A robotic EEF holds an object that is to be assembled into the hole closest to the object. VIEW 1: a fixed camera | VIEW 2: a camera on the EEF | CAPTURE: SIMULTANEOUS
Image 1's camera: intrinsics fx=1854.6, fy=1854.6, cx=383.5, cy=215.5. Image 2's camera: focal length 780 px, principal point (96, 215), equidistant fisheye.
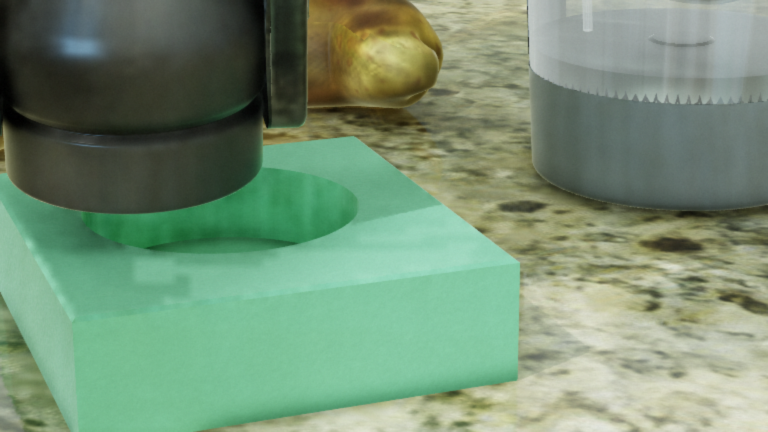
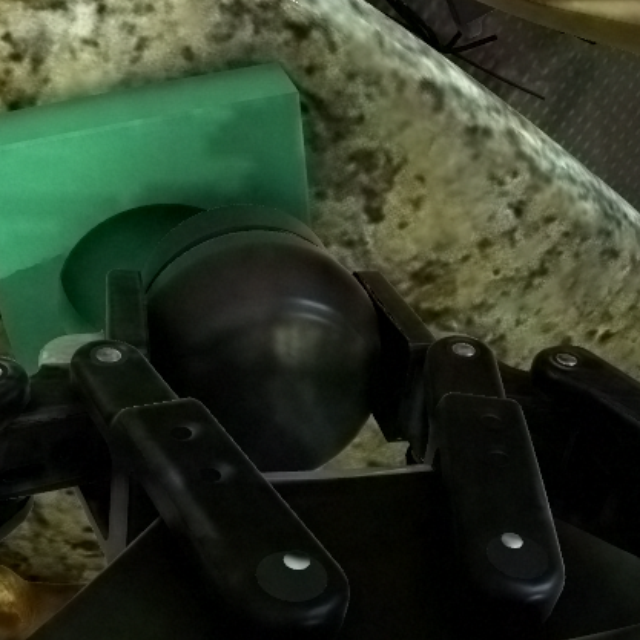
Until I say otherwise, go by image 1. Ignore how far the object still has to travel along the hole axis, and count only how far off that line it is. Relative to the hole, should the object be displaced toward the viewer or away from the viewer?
Away from the viewer
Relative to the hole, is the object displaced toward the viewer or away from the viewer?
Toward the viewer
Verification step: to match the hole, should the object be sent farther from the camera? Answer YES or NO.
YES
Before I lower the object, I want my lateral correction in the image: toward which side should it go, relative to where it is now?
The right.
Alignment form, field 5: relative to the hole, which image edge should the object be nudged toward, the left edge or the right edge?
Right edge
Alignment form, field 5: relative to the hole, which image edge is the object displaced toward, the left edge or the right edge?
Left edge
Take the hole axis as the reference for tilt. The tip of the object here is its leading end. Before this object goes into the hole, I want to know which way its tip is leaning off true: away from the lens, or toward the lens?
Away from the lens
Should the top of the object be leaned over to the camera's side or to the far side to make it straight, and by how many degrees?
To the far side, 5 degrees.
